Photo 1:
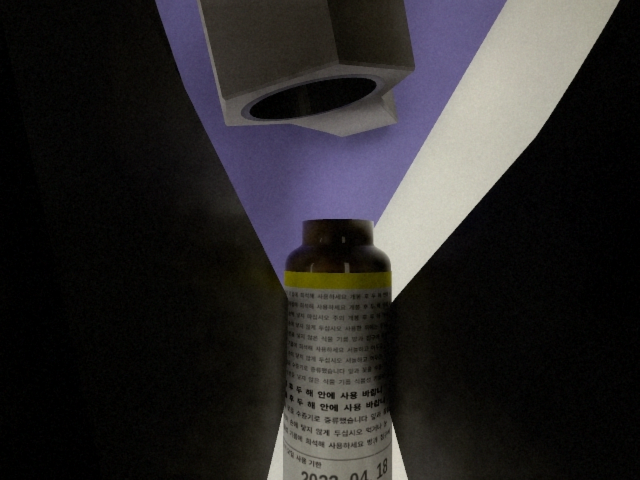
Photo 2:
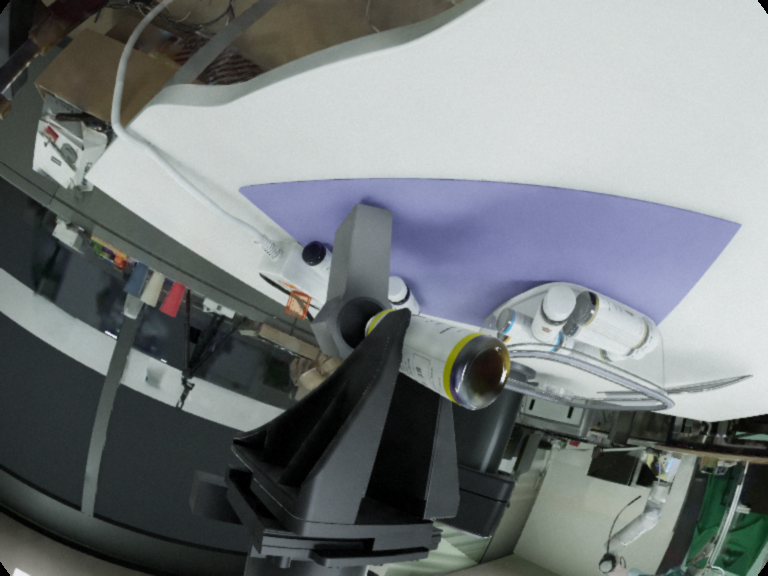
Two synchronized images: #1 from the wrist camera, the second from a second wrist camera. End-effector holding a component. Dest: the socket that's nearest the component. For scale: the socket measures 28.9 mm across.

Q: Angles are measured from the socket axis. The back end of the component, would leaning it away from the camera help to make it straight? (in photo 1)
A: Yes
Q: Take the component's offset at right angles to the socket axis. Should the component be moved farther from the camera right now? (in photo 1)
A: Yes
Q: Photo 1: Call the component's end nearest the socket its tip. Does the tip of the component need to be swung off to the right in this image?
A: No.
